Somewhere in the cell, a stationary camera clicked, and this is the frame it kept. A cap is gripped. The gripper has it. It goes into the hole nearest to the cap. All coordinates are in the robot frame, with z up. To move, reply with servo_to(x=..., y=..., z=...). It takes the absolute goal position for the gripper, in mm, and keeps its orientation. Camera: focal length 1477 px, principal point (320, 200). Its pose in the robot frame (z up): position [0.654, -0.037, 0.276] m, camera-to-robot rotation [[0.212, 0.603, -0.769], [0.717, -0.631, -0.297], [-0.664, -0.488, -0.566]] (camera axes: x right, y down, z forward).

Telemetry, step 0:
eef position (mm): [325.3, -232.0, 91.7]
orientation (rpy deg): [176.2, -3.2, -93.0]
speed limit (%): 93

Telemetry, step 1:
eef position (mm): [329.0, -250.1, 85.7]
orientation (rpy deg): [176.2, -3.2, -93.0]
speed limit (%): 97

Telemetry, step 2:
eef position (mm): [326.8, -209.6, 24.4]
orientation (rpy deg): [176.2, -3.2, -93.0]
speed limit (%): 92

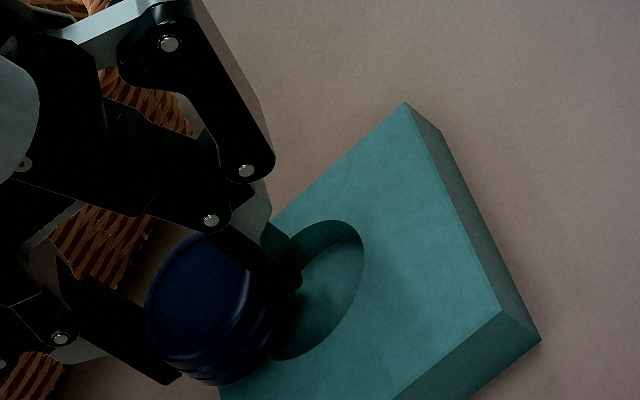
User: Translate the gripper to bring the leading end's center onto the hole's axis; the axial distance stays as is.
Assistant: servo_to(x=332.2, y=-186.7, z=24.4)
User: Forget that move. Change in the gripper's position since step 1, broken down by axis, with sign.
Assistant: [-2.2, 40.5, -61.3]
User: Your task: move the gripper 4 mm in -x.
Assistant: servo_to(x=322.8, y=-209.6, z=24.4)
